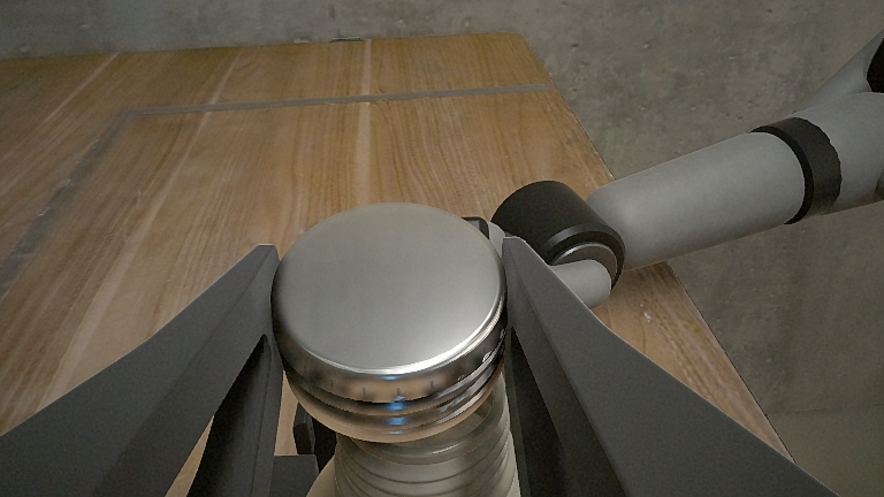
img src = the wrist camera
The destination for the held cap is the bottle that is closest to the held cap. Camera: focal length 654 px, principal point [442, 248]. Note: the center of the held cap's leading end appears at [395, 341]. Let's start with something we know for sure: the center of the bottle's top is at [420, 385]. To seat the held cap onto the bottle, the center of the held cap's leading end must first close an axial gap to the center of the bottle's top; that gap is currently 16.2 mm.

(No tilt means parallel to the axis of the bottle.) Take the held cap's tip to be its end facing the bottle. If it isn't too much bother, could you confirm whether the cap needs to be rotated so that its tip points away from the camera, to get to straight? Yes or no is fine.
No

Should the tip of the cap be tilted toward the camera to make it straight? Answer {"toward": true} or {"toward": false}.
{"toward": true}

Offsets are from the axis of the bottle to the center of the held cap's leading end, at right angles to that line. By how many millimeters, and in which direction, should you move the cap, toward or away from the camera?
4.6 mm away from the camera

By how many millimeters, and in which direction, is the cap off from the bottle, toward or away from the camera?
4.6 mm toward the camera

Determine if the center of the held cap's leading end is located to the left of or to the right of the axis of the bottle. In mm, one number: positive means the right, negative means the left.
-4.1

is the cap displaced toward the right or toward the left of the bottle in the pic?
toward the left
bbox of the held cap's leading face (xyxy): [284, 262, 505, 442]
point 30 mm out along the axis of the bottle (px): [413, 260]
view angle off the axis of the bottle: 44°
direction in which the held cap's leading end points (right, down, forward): [0.00, 0.70, 0.71]
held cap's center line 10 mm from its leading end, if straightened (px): [391, 297]
